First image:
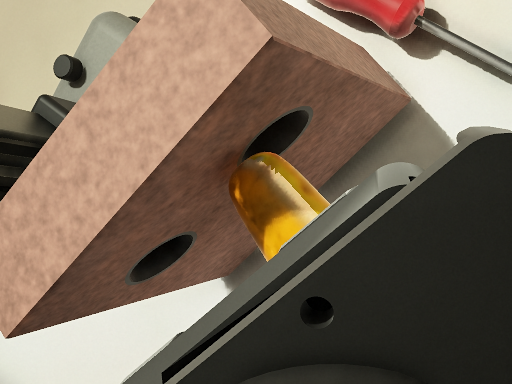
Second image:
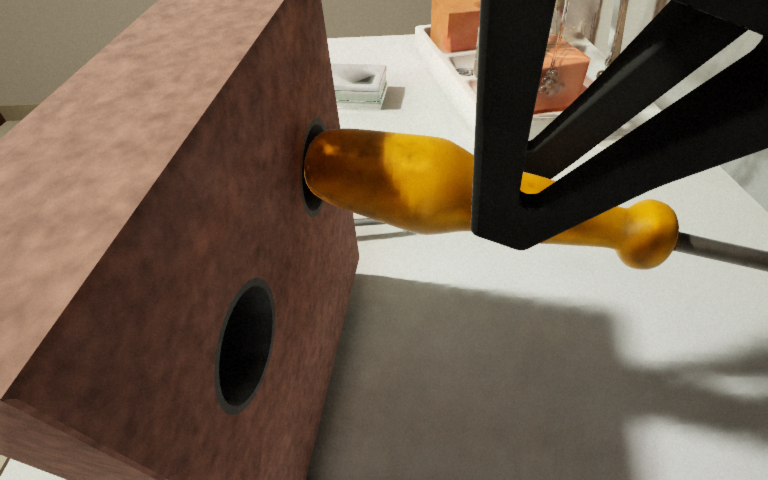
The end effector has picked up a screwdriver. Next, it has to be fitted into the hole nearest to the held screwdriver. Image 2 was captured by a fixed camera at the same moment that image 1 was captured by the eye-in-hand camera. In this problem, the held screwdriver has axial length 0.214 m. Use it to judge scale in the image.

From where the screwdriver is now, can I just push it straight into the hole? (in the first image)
No. Swing the screwdriver's tail end 9° toward the camera, pivoting on its leading end. Move the screwdriver 11 mm right and 7 mm away from the camera. Then slide it straight in.
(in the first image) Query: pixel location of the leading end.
(244, 163)
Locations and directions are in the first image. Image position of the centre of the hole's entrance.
(275, 140)
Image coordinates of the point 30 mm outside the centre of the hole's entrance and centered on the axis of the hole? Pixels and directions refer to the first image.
(338, 216)
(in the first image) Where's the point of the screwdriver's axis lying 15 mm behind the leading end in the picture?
(276, 203)
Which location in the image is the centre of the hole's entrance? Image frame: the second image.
(316, 168)
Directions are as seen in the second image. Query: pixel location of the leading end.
(308, 159)
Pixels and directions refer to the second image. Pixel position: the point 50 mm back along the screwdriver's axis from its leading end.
(494, 200)
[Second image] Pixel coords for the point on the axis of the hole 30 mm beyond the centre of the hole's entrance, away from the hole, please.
(417, 175)
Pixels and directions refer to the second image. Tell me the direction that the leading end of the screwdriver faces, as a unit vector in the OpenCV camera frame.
[-0.97, -0.22, 0.06]
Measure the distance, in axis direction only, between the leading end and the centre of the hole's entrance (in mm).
2 mm
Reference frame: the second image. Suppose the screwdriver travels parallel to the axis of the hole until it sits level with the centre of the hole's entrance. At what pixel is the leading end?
(302, 159)
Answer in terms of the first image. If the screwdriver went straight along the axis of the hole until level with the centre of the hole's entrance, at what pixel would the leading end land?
(241, 158)
